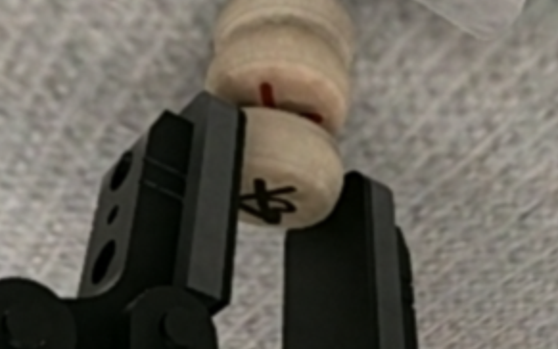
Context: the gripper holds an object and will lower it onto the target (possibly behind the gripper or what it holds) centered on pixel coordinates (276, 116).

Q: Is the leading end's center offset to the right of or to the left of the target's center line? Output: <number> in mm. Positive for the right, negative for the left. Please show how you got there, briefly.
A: Leading end at (274, 142), target at (276, 116)
Gap along the axis ≈ 3.2 mm
Pushed straight on, it lands at (274, 128)
Its miss has a component of 1.3 px to the left
Scale that way ≈ 5.84 px/mm
Offset = 1.3 / 5.84 = 0.2 mm
So: -0.2

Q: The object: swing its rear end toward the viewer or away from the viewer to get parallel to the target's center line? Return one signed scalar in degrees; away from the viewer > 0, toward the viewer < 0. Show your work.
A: Leading end at (274, 142)
10 mm back along its center line: (263, 193)
If it were straight, that would be at (271, 187)
The difference has a component of 7.4 px away from the viewer
At about 3.79 px/mm, that's 7.4 / 3.79 = 2.0 mm
Its rear end leans asin(2.0 / 10) = 12° that way, so its leading end points toward the viewer
So: -12

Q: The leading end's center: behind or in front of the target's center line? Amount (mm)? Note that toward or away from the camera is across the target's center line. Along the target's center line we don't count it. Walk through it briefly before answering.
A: Leading end at (274, 142), target at (276, 116)
Gap along the axis ≈ 3.2 mm
Pushed straight on, it lands at (274, 128)
Its miss has a component of 12.2 px away from the viewer
Scale that way ≈ 3.97 px/mm
Offset = 12.2 / 3.97 = 3.1 mm
So: behind, 3.1 mm

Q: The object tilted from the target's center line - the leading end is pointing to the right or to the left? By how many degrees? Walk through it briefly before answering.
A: Leading end at (274, 142)
10 mm back along its center line: (263, 193)
If it were straight, that would be at (271, 187)
The difference has a component of 7.5 px to the left
At about 6.09 px/mm, that's 7.5 / 6.09 = 1.2 mm
Its rear end leans asin(1.2 / 10) = 7° that way, so its leading end points to the right
So: right, 7°
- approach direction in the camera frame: [0.00, -0.77, 0.64]
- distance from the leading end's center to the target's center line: 3.1 mm
